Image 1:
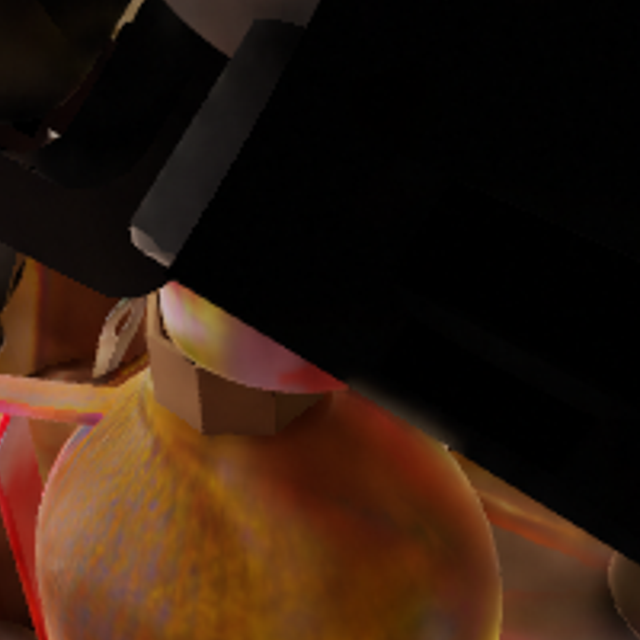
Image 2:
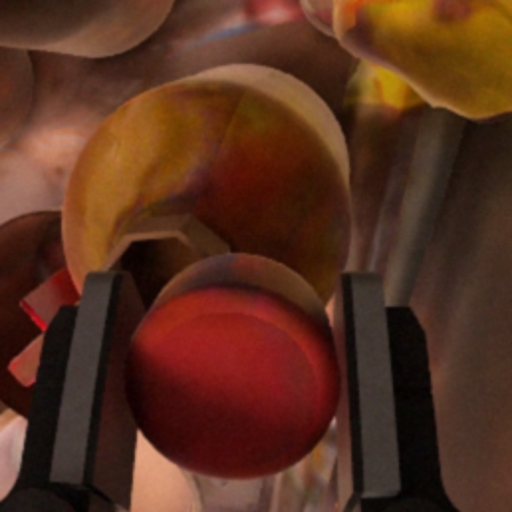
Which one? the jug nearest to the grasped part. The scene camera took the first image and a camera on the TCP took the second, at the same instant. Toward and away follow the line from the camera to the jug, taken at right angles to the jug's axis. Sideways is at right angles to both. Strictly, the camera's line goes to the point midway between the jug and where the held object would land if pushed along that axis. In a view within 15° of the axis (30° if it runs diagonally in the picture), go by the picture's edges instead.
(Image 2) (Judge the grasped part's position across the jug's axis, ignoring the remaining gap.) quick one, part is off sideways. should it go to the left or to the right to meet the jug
to the left
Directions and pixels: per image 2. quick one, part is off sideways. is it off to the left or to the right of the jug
to the right
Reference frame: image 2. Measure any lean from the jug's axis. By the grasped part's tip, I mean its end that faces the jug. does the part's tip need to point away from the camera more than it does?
no
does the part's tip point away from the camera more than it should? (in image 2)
yes
